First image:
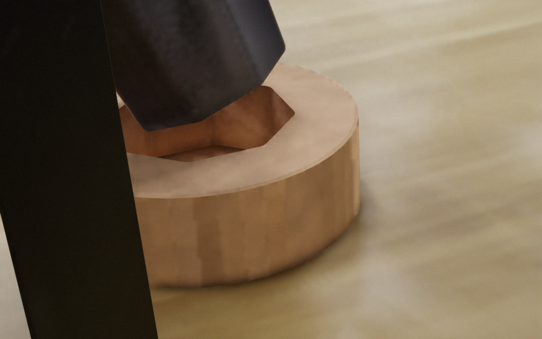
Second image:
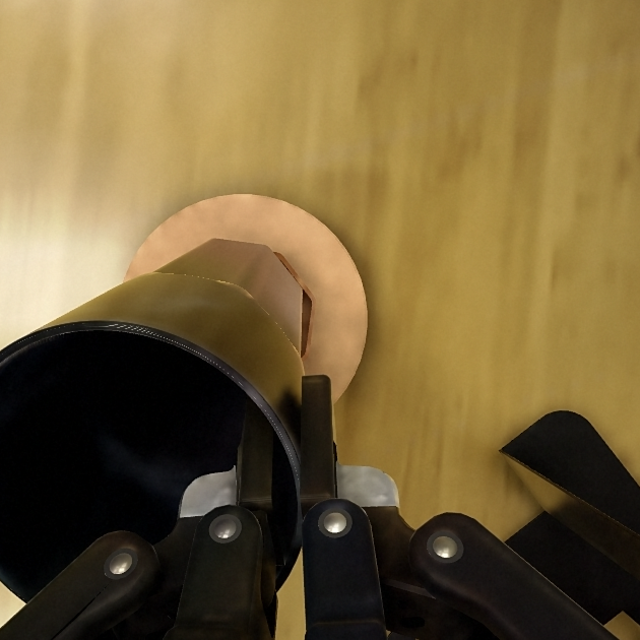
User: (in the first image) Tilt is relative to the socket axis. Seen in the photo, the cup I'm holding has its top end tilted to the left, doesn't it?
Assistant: Yes
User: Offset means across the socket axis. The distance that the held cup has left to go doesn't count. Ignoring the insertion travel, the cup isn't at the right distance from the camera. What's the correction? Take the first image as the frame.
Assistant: Bring it closer to the camera.
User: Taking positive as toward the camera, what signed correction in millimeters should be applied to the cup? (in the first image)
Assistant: +4 mm
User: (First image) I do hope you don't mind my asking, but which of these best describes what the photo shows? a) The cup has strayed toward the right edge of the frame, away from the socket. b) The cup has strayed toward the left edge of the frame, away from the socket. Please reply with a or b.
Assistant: a
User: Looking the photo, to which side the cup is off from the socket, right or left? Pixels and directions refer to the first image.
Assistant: Right
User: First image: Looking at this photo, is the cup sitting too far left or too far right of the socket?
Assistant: It's sitting too far right.
